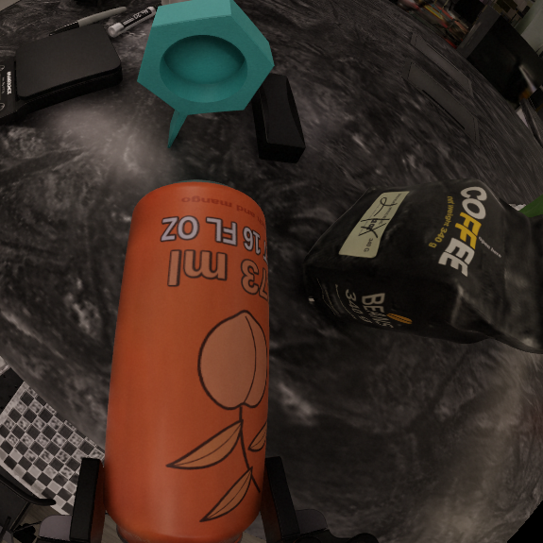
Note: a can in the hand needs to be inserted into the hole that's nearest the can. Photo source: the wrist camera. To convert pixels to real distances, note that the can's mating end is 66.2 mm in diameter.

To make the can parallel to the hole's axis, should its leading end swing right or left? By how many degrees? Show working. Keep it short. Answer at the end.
Leading end at [199, 208]
50 mm back along its center line: [194, 304]
If it were straight, that would be at [195, 305]
The difference has a component of 0.9 px left
At about 2.21 px/mm, that's 0.9 / 2.21 = 0.4 mm
Its tail end leans asin(0.4 / 50) = 0° that way
=> 0°
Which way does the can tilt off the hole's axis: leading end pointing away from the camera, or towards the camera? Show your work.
If it were straight, the can would be seen about 63° from end-on
It's seen about 59° from end-on
Its tail end leans 63 - 59 = 4° towards the camera, so its leading end points away from the camera
=> Away
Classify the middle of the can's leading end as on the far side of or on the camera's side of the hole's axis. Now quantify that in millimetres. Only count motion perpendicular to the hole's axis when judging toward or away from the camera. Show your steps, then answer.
Leading end at [199, 208], hole at [203, 71]
Gap along the axis ≈ 121.6 mm
Pushed straight in, it lands at [204, 65]
Its miss has a component of 6.2 px towards the camera
Scale that way ≈ 1.02 px/mm
Offset = 6.2 / 1.02 = 6.1 mm
=> 6.1 mm to the camera's side
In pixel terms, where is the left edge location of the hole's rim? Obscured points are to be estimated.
[159, 70]
